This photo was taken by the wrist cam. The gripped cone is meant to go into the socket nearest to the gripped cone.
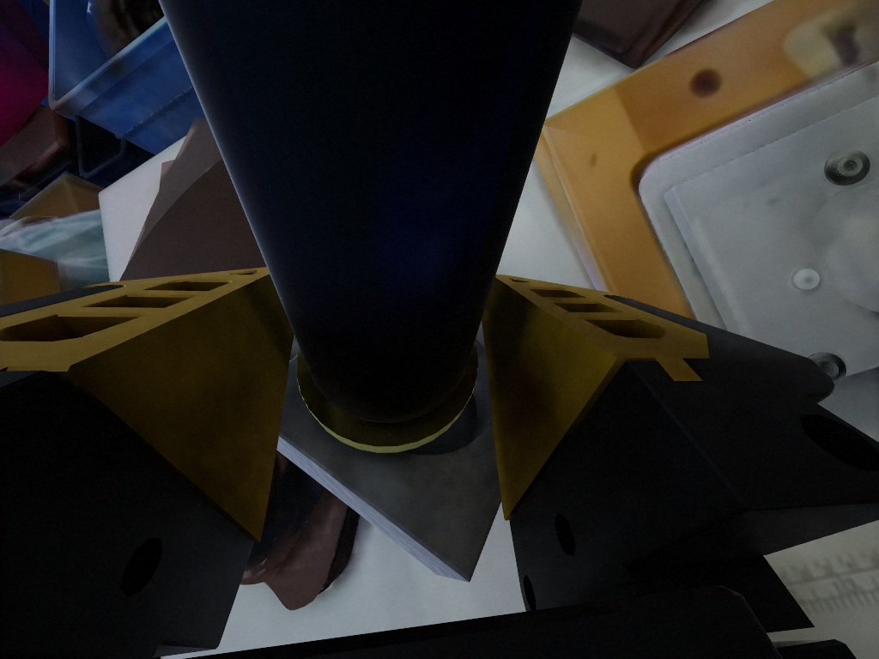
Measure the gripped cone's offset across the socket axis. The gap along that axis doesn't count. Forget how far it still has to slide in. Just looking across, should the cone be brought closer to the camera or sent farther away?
farther away
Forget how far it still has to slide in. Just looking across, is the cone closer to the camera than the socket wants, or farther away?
closer
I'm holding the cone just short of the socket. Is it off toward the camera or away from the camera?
It's off toward the camera.
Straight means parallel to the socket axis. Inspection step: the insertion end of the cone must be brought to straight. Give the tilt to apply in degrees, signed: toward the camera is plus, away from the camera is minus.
6°
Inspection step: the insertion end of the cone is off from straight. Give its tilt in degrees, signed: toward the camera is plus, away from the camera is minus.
-6°
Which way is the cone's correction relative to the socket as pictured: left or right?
Right
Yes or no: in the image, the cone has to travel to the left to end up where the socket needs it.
No
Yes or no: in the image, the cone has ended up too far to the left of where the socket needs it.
Yes
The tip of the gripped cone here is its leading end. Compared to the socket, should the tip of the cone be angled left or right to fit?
Left.
